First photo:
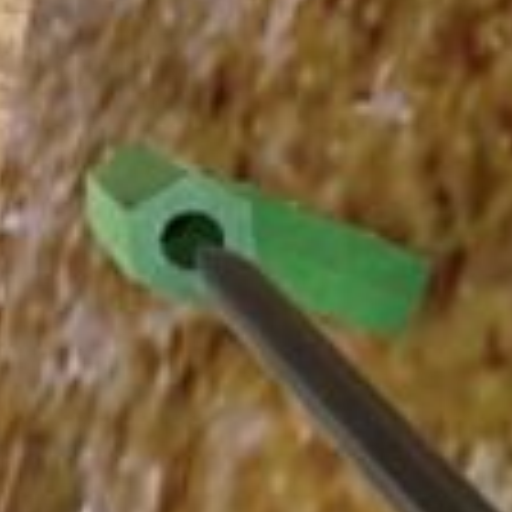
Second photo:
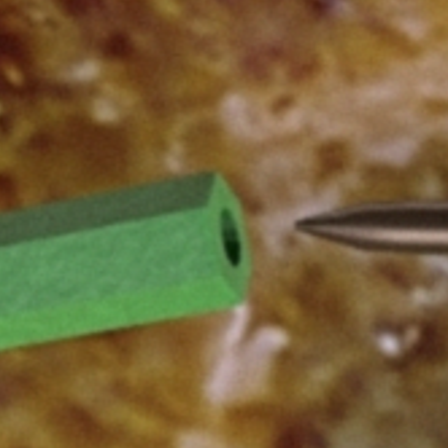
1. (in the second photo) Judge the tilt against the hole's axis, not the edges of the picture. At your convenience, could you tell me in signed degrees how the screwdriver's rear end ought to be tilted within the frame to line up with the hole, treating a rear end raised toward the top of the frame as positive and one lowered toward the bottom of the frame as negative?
+12°
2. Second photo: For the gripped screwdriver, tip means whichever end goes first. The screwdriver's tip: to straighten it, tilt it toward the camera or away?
Away, by 8°.
